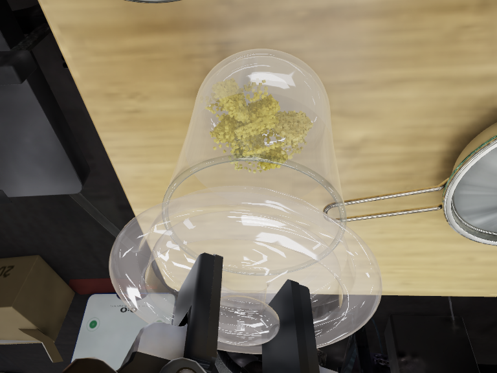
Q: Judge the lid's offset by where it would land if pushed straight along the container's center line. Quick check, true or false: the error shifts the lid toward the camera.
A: True
